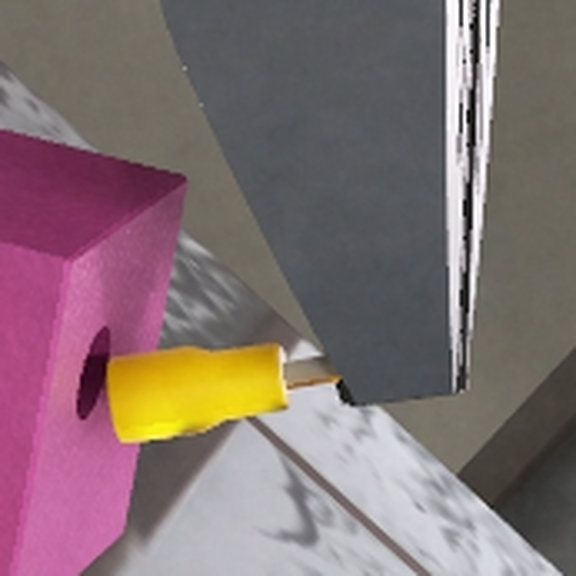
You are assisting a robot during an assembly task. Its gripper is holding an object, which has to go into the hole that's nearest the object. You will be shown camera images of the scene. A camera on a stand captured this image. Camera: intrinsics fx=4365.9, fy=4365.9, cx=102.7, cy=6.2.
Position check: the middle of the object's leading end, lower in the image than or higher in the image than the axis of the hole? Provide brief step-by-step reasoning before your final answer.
Leading end at (116, 400), hole at (93, 373)
Gap along the axis ≈ 2.7 mm
Pushed straight in, it lands at (88, 393)
Its miss has a component of 20.6 px down in the image
Scale that way ≈ 10.9 px/mm
Offset = 20.6 / 10.9 = 1.9 mm
Final answer: lower

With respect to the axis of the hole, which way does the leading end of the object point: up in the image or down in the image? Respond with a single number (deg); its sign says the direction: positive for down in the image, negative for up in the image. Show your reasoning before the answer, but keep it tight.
Leading end at (116, 400)
20 mm back along its center line: (329, 369)
If it were straight, that would be at (323, 456)
The difference has a component of 85.9 px up in the image
At about 11.04 px/mm, that's 85.9 / 11.04 = 7.8 mm
Its back end leans asin(7.8 / 20) = 23° that way, so its leading end points down in the image
Final answer: 23
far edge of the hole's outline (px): (105, 376)
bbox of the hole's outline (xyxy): [76, 326, 110, 420]
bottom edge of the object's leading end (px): (121, 444)
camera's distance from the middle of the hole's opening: 40.3 cm
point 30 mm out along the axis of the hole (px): (405, 456)
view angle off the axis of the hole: 76°
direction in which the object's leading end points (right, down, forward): [-0.97, 0.16, 0.17]
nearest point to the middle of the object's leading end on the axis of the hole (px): (121, 380)
